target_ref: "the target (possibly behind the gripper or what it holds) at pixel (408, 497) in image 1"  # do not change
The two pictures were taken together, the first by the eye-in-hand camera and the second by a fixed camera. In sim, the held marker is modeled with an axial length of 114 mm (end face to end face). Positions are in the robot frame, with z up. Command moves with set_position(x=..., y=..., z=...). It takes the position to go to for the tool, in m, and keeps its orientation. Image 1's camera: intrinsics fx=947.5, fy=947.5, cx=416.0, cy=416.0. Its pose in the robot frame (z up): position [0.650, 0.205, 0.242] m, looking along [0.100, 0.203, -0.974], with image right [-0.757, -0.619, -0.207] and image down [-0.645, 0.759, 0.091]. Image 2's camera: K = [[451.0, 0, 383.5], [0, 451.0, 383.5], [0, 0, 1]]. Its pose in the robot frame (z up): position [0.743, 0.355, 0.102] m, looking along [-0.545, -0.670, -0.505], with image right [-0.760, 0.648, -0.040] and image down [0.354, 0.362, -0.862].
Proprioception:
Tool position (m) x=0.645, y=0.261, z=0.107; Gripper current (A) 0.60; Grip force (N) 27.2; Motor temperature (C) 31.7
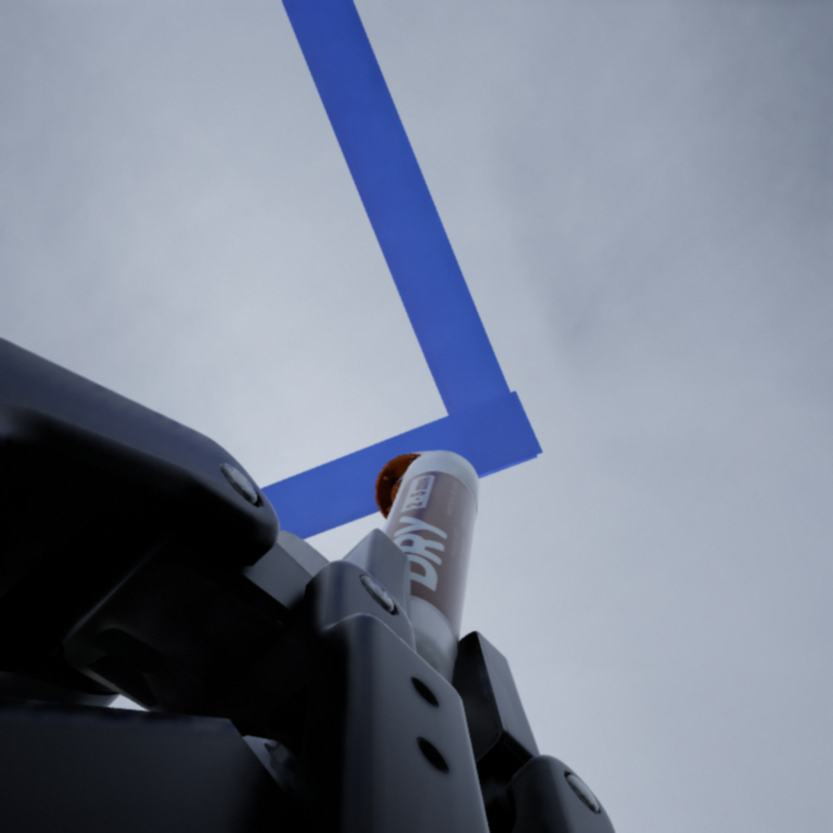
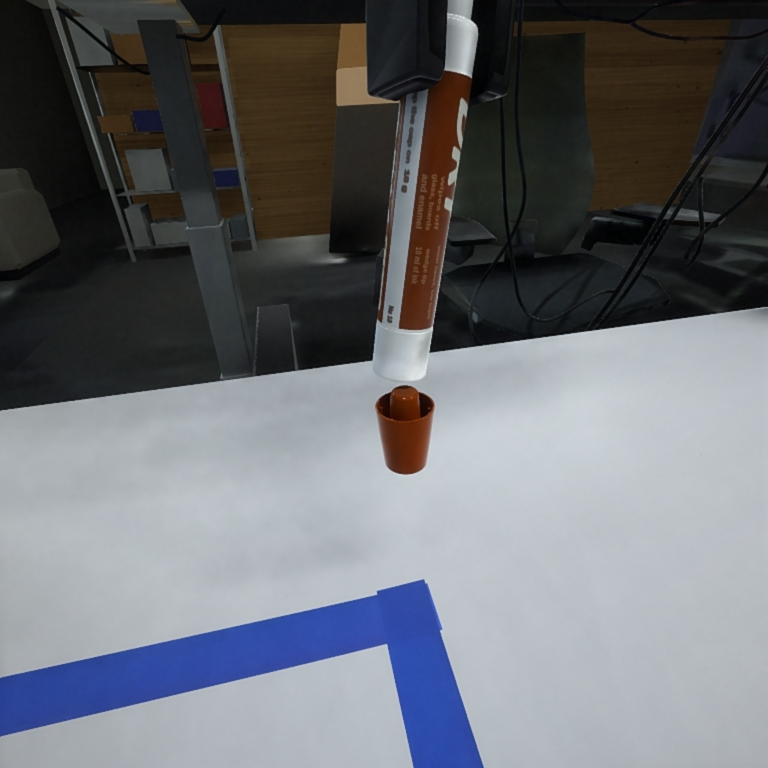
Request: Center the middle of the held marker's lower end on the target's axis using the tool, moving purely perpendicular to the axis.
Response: set_position(x=0.649, y=0.269, z=0.107)
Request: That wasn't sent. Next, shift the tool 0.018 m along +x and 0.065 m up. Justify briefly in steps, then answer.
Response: Now at x=0.645, y=0.261, z=0.107
Move by x=0.018, y=0.000, z=0.065
x: 0.645 + 0.018 = 0.663
y: 0.261 + 0.000 = 0.261
z: 0.107 + 0.065 = 0.172
=> set_position(x=0.663, y=0.261, z=0.172)
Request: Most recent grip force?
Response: 27.2 N
